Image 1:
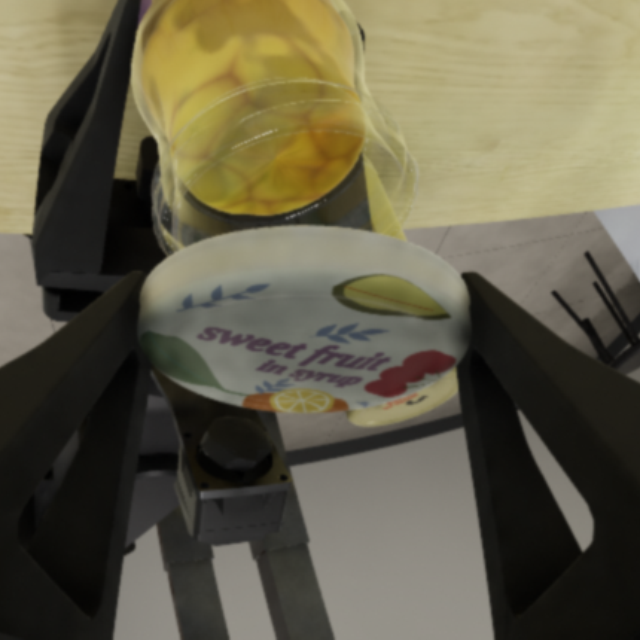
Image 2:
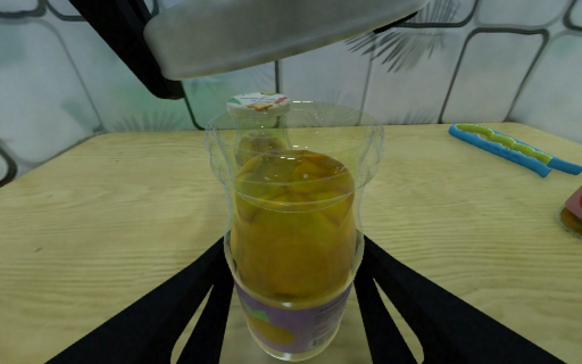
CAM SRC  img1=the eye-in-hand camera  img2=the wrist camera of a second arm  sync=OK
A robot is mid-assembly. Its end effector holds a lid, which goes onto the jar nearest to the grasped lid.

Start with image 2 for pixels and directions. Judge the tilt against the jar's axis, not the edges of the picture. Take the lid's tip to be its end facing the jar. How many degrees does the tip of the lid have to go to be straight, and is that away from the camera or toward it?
5°, toward the camera
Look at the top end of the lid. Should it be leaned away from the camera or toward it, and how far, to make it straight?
Away from the camera, 5 degrees
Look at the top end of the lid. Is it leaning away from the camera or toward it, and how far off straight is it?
Toward the camera, 5 degrees
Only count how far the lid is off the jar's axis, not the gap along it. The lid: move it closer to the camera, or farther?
Farther
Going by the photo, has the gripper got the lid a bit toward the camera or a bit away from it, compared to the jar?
A bit toward the camera, 2 mm.
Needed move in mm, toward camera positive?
-2 mm
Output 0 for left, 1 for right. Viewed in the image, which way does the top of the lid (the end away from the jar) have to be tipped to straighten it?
1
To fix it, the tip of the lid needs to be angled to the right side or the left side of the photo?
It needs to be angled to the left side.
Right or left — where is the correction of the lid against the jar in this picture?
Right
